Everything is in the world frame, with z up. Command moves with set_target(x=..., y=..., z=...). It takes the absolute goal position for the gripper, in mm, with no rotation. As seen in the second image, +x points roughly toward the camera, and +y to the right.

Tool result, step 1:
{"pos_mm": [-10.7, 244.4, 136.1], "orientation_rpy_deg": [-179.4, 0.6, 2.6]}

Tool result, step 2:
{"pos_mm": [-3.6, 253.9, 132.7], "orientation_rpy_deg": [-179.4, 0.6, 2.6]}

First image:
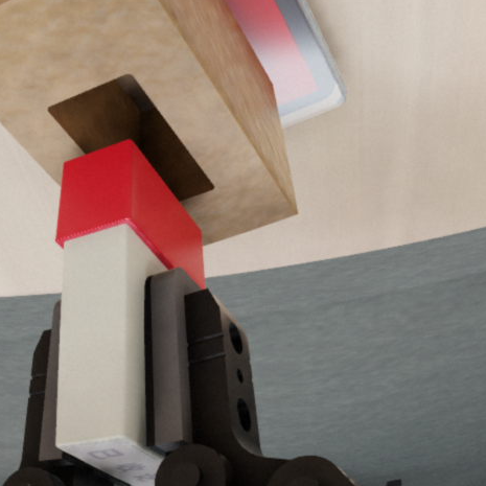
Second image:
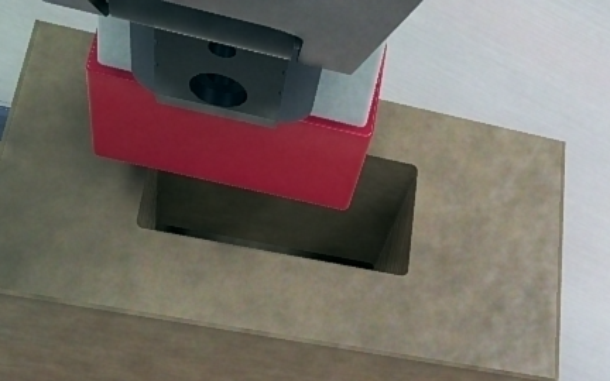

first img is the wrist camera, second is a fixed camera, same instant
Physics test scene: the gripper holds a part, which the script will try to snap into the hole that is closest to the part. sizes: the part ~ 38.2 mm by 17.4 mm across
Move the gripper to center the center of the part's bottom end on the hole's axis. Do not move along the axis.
set_target(x=0.8, y=263.4, z=132.7)
